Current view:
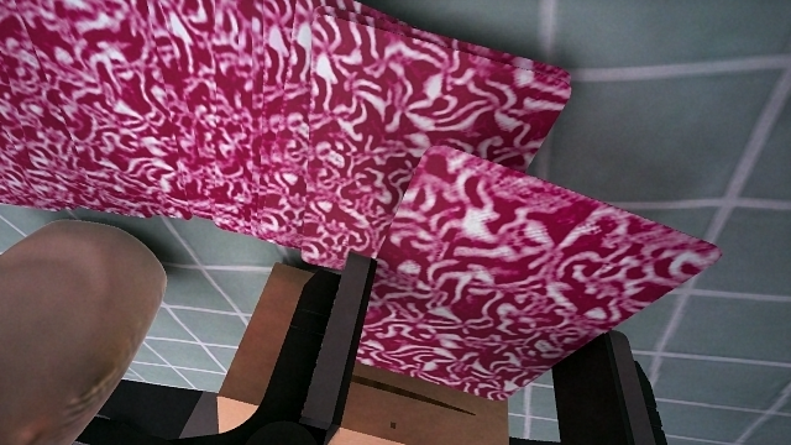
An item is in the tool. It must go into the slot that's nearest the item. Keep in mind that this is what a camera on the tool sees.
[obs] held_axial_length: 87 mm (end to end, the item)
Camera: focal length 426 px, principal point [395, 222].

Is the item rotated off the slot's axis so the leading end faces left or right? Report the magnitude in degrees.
0°
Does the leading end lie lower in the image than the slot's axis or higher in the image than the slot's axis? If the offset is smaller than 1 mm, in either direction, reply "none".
lower
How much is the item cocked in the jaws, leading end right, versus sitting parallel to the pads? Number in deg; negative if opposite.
0
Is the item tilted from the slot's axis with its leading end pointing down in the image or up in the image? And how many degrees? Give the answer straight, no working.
0°
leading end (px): [418, 378]
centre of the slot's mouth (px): [398, 390]
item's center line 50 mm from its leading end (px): [489, 301]
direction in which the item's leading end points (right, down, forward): [-0.29, 0.62, 0.73]
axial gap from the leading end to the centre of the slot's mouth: 17.1 mm
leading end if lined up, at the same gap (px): [414, 373]
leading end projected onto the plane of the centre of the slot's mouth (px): [402, 396]
